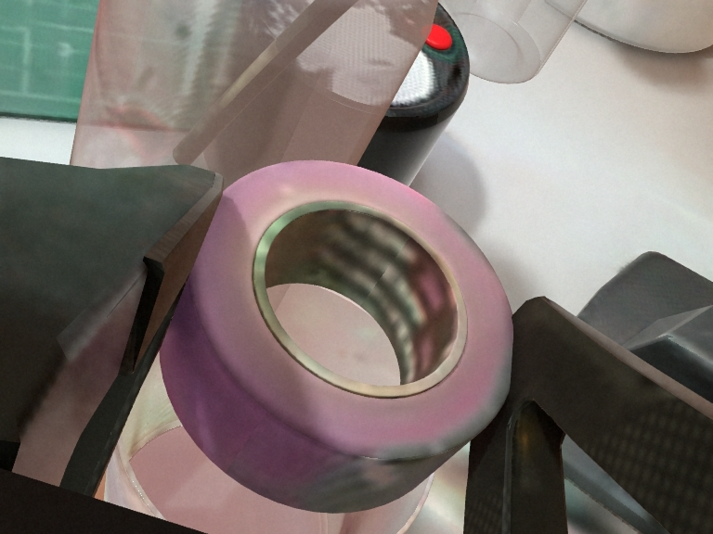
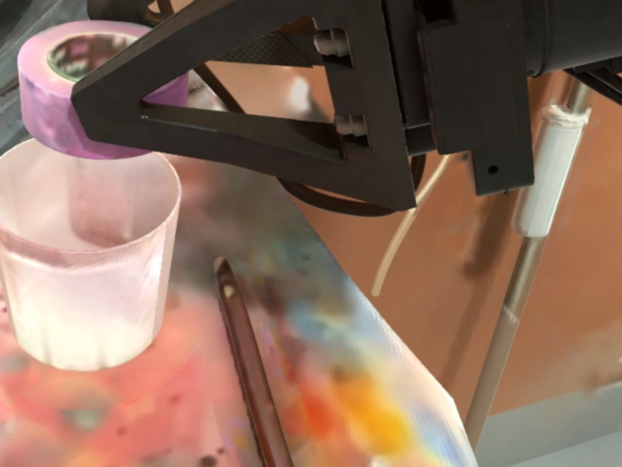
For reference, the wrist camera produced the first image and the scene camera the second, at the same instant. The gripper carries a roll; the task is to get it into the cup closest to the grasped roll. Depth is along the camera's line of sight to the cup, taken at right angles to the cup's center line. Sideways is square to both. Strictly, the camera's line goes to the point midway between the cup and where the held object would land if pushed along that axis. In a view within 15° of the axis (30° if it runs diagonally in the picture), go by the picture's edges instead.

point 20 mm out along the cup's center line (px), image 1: [322, 349]
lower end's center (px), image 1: [315, 360]
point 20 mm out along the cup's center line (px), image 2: [82, 129]
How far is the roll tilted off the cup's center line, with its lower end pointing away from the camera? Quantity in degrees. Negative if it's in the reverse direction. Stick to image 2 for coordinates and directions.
-3
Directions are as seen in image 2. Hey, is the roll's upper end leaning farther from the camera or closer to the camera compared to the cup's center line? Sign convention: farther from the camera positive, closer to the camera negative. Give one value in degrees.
3
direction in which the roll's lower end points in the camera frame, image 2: [-0.11, 0.78, 0.62]
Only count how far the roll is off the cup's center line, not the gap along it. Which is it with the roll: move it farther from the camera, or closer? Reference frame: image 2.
Move it farther from the camera, 2.3 mm.
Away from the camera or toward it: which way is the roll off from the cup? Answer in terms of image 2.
toward
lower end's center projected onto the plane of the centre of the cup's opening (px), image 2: [106, 191]
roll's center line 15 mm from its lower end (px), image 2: [104, 64]
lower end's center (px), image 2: [106, 114]
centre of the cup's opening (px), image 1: [285, 409]
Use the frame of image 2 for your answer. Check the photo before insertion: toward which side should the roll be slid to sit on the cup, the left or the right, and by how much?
The left, 6.2 mm
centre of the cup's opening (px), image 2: [84, 186]
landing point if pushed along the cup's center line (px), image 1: [267, 441]
